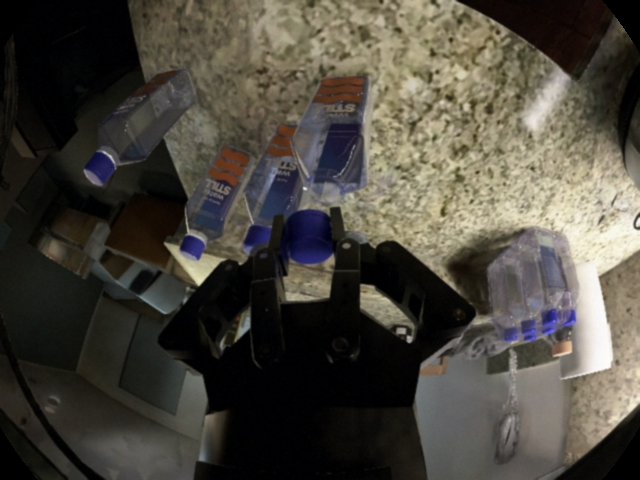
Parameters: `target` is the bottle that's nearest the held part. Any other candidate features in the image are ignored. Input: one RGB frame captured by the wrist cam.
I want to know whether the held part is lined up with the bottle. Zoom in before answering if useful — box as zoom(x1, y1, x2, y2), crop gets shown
zoom(260, 180, 360, 280)
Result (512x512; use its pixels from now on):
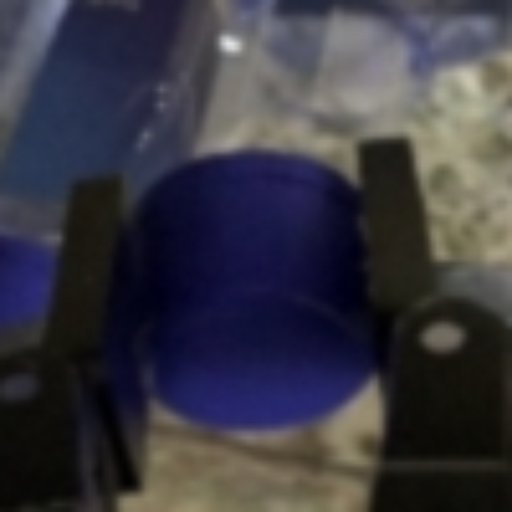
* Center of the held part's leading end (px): (250, 231)
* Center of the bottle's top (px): (299, 167)
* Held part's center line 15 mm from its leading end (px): (254, 325)
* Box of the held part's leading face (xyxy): [129, 149, 370, 302]
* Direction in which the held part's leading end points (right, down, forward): [-0.06, -0.81, 0.58]
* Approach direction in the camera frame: [0.19, -0.84, 0.51]
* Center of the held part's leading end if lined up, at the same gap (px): (280, 244)
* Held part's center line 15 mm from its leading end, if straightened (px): (225, 329)
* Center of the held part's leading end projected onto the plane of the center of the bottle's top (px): (270, 155)

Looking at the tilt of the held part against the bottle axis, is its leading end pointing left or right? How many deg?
13° left

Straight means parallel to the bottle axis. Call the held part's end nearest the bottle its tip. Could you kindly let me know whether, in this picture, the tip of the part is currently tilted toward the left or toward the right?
The tip is tilted toward the left.

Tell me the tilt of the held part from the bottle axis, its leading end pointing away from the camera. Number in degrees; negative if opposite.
+7

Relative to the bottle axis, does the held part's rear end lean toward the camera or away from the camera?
Toward

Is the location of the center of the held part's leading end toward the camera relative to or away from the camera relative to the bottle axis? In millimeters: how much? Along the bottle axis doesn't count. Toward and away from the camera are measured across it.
1.2 mm toward
